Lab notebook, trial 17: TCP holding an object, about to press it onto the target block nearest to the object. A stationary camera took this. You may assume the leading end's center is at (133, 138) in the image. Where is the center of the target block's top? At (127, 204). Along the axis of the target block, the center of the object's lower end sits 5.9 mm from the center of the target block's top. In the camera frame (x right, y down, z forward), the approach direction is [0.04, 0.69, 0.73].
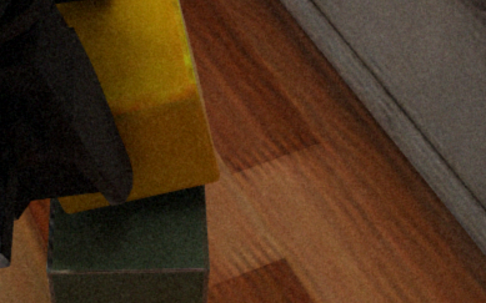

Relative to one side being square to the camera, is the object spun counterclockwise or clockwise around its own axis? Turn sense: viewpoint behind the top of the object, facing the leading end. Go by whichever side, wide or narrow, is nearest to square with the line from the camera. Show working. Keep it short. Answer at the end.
Across its leading end, its midline runs from (59, 155) to (208, 121)
Square to the camera, that would run from (61, 165) to (205, 112)
So it's rolled about 9° clockwise
=> Clockwise

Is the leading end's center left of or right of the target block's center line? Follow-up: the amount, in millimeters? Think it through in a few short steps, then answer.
Leading end at (133, 138), target block at (127, 204)
Gap along the axis ≈ 5.9 mm
Pushed straight on, it lands at (133, 158)
Its miss has a component of 8.0 px right
Scale that way ≈ 5.25 px/mm
Offset = 8.0 / 5.25 = 1.5 mm
=> Right, 1.5 mm

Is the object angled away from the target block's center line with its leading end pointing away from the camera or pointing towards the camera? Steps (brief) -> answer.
If it were straight, the object would be seen about 40° from end-on
It's seen about 34° from end-on
Its top leans 40 - 34 = 6° towards the camera, so its leading end points away from the camera
=> Away

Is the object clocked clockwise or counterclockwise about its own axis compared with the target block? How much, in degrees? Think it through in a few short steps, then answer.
Across its leading end, its midline runs from (59, 155) to (208, 121)
Matched to the target block, that would run from (58, 147) to (209, 129)
So it's rolled about 7° counterclockwise
=> Counterclockwise, 7°

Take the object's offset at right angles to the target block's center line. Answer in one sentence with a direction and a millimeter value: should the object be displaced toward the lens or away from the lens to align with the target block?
It should be displaced 11.1 mm toward the lens.

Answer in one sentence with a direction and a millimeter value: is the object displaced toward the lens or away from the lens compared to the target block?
It is displaced 11.1 mm away from the lens.

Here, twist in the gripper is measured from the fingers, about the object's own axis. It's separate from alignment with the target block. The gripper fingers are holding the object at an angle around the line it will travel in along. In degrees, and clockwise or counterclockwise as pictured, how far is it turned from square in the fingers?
8 degrees, counterclockwise

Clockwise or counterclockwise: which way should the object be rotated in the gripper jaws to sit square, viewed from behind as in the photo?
Clockwise

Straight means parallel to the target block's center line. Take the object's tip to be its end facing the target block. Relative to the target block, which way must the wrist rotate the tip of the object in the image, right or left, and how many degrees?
Left, 11 degrees
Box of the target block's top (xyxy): [44, 141, 211, 273]
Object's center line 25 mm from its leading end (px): (104, 61)
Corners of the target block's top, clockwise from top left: (52, 143), (202, 141), (211, 271), (44, 273)
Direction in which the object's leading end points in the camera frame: [0.22, 0.57, 0.79]
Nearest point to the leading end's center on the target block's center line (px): (126, 185)
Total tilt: 13°
